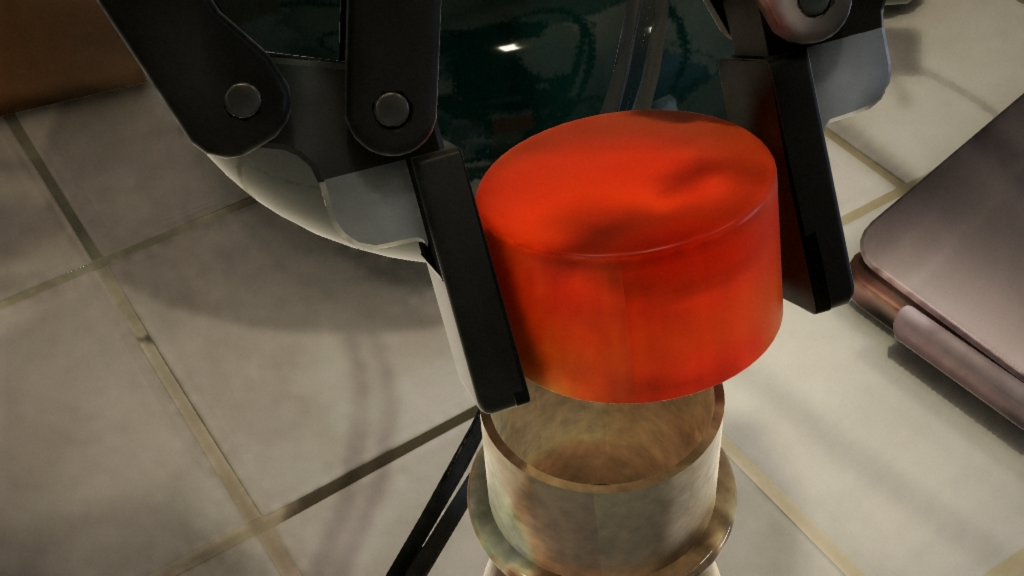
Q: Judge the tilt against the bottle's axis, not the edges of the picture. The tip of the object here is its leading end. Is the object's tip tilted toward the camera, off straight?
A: Yes.
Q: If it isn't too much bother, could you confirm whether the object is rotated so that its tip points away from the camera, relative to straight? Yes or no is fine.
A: No
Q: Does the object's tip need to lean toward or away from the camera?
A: It needs to lean away from the camera.
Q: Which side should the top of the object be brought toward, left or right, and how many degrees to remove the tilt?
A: Right, 7°
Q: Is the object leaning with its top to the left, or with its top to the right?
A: Top to the left
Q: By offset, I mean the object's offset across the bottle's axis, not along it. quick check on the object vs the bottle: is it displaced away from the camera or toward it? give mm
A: away from the camera, 6.6 mm
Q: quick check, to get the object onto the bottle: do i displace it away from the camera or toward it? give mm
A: toward the camera, 6.6 mm
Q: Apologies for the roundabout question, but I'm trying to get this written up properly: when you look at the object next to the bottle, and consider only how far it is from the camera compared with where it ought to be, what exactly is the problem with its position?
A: It's too far from the camera
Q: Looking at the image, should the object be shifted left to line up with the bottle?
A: Yes
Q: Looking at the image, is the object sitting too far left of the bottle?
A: No
